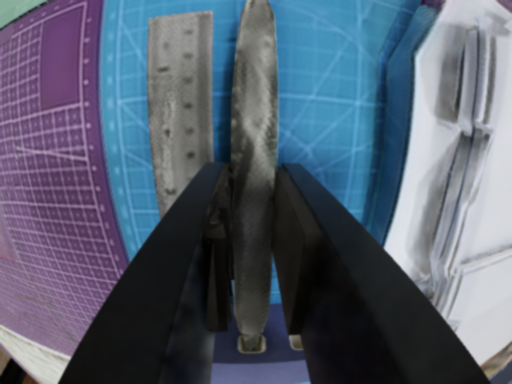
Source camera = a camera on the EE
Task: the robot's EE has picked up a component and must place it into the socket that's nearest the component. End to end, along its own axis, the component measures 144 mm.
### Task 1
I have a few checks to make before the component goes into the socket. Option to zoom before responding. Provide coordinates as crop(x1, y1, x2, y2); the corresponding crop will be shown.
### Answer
crop(200, 260, 300, 360)
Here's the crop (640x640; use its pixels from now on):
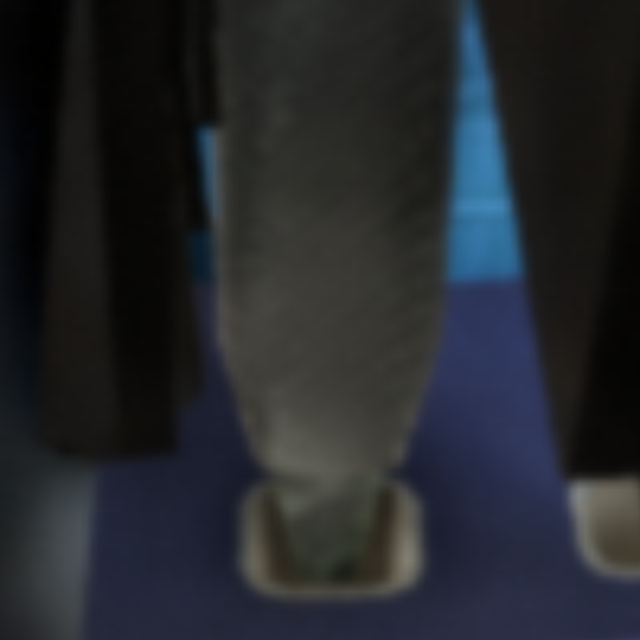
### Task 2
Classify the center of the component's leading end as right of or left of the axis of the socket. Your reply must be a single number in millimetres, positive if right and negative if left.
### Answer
-0.3
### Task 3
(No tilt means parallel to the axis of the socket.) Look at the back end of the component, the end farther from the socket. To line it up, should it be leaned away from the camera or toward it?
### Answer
Toward it
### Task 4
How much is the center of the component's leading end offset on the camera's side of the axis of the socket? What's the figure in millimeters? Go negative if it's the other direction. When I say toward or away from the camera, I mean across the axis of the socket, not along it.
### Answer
+4.5
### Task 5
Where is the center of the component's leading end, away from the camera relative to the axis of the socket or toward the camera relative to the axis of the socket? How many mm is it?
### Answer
Toward, 4.5 mm
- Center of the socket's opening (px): (331,535)
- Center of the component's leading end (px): (326,580)
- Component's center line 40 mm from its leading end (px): (330,181)
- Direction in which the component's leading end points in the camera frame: [-0.02, 0.97, 0.25]
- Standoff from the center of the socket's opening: 0.4 mm
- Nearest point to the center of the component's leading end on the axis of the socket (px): (331,532)
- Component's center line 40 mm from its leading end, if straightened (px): (326,237)
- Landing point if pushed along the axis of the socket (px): (327,583)
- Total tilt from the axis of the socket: 7.2°
